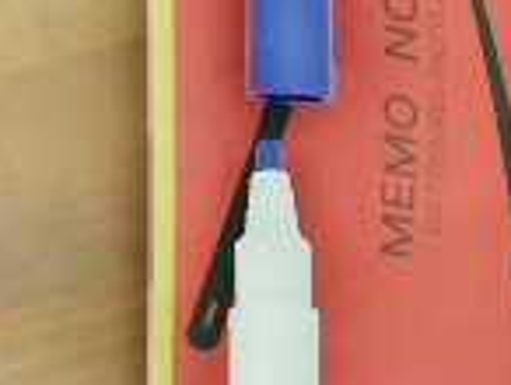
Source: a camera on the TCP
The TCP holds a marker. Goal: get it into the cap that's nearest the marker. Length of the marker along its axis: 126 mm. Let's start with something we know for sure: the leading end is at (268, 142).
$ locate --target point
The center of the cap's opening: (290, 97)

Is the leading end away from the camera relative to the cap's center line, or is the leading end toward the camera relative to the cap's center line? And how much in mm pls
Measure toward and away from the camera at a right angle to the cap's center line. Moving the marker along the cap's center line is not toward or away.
Can't tell exactly from this view: somewhere between 20.0 mm toward and 1.0 mm toward. I'd look again from closer, or from another side.

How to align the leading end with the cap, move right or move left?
right

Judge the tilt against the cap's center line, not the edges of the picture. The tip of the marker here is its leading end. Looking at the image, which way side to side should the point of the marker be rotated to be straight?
Right

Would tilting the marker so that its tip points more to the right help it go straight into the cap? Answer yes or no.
yes

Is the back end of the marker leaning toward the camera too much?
Yes

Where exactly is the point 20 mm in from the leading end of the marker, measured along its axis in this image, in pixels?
(272, 256)

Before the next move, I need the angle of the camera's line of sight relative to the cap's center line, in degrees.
82

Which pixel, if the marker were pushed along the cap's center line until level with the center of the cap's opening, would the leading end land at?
(268, 89)
